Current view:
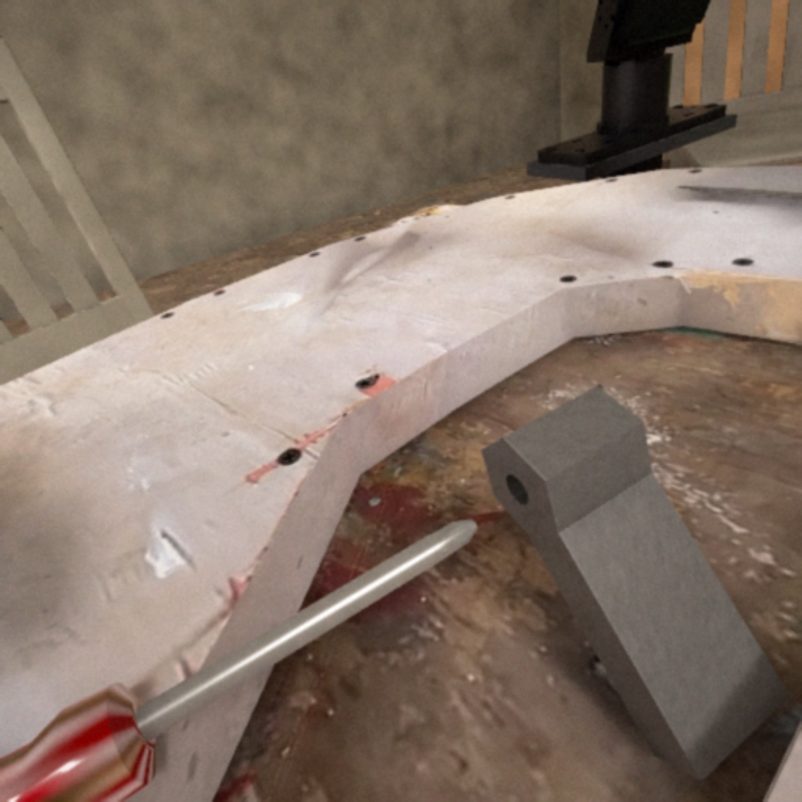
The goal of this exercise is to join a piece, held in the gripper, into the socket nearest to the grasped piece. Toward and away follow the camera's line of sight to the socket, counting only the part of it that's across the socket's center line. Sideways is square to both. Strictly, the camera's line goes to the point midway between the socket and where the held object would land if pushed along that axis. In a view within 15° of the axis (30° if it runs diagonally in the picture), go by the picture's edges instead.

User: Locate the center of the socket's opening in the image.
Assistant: (517, 489)
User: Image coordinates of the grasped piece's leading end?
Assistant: (474, 523)
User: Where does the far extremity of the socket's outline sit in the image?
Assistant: (511, 493)
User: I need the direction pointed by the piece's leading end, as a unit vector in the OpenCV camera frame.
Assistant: [0.85, -0.42, 0.31]
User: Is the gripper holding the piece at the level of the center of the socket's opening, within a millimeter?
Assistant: no
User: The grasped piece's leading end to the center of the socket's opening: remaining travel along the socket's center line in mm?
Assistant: 12 mm
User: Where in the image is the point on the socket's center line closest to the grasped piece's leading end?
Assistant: (473, 515)
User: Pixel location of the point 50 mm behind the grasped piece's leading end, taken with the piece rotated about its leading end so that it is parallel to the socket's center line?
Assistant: (260, 652)
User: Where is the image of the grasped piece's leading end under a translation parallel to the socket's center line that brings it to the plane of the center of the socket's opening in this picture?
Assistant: (517, 497)
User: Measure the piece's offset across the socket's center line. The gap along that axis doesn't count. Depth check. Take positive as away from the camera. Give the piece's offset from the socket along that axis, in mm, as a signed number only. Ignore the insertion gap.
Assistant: +2
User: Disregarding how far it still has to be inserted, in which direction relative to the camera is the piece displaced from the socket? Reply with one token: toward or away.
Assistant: away
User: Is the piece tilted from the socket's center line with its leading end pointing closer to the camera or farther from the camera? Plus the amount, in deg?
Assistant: closer, 1°
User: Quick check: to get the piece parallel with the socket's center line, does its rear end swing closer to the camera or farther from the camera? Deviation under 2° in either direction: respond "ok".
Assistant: ok
